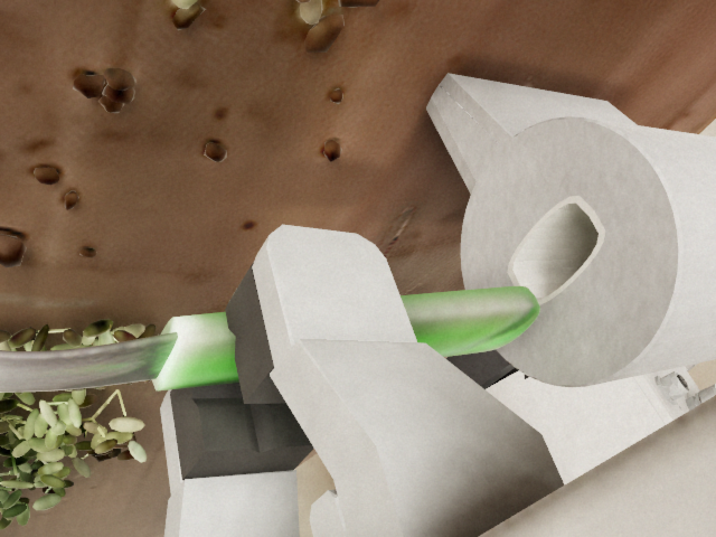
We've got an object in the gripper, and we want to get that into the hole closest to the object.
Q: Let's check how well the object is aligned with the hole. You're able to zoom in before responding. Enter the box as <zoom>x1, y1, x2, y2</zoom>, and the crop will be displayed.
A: <zoom>380, 130, 710, 460</zoom>
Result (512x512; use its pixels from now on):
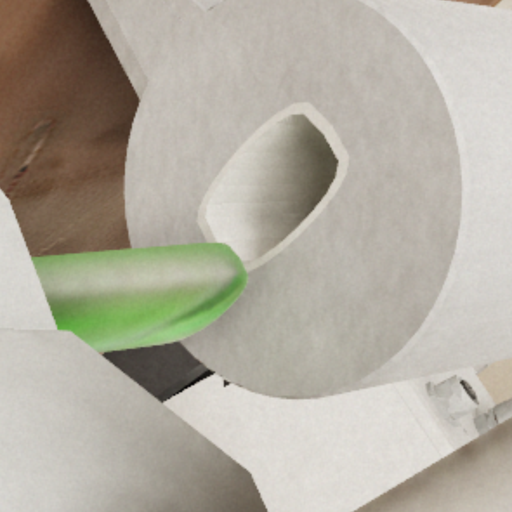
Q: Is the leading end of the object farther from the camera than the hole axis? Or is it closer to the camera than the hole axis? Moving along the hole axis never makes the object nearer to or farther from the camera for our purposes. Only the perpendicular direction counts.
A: farther
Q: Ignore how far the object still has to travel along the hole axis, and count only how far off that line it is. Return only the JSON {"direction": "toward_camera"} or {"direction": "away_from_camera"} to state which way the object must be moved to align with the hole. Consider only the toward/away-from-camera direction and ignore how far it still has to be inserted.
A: {"direction": "toward_camera"}
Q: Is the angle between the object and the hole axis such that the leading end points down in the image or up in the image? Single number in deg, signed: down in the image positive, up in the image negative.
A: 0
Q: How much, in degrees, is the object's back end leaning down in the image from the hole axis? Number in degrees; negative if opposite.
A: 0
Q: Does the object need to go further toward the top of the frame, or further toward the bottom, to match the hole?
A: Further toward the top
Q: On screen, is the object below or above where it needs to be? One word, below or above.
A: below
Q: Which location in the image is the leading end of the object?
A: [224, 289]
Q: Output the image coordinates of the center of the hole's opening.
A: [268, 191]
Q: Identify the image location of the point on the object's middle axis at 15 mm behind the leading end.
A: [138, 298]
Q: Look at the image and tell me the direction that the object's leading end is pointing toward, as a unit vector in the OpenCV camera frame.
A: [0.81, -0.02, 0.59]
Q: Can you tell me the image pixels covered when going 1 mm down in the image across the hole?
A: 8.2
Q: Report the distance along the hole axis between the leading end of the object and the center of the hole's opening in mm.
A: 3 mm
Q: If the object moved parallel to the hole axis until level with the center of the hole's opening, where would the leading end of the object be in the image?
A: [239, 288]
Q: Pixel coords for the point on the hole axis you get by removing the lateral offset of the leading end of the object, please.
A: [253, 191]
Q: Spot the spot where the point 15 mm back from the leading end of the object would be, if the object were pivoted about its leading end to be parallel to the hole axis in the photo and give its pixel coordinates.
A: [138, 299]
